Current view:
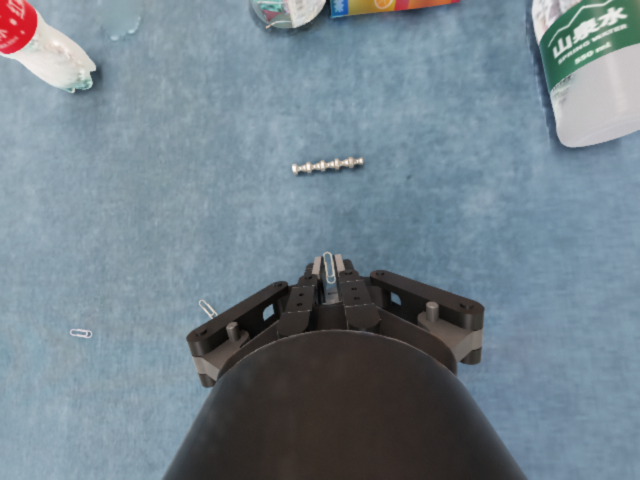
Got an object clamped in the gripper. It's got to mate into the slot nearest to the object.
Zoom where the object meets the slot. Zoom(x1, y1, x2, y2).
zoom(300, 220, 400, 320)
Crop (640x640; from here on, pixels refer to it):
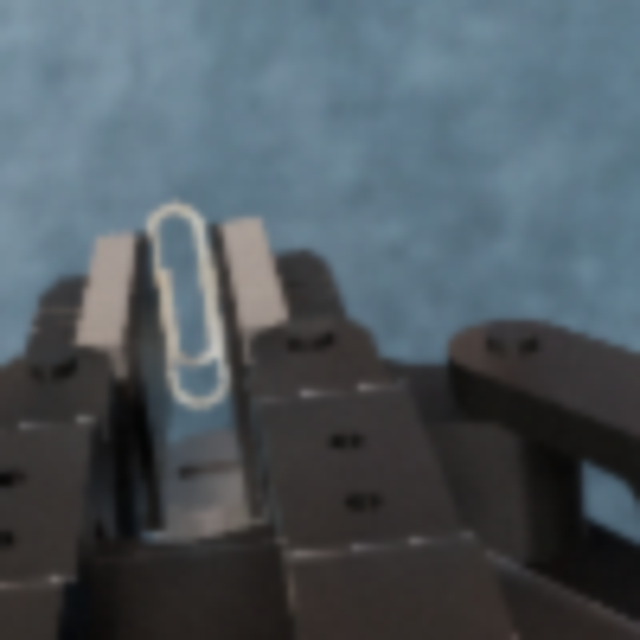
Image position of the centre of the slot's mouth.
[213, 468]
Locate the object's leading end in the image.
[202, 406]
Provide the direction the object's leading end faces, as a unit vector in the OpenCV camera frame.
[0.13, 0.95, 0.28]
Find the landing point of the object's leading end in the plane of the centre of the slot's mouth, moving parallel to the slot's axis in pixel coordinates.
[212, 458]
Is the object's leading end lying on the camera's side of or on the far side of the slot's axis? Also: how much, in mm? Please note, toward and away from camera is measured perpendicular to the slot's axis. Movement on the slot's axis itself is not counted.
Far side, 2 mm
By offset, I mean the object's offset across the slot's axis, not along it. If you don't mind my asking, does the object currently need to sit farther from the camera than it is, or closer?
closer
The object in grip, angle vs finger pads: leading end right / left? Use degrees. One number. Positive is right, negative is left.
0
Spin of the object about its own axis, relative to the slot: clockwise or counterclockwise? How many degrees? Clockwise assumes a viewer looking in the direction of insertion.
Hard to tell from this view: somewhere between 29° clockwise and 13° counterclockwise. A closer look or another angle would help.
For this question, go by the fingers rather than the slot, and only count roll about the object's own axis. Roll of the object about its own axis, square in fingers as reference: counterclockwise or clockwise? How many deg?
Unclear from this view: probably between 31° clockwise and 11° counterclockwise. A closer look or another angle would help.
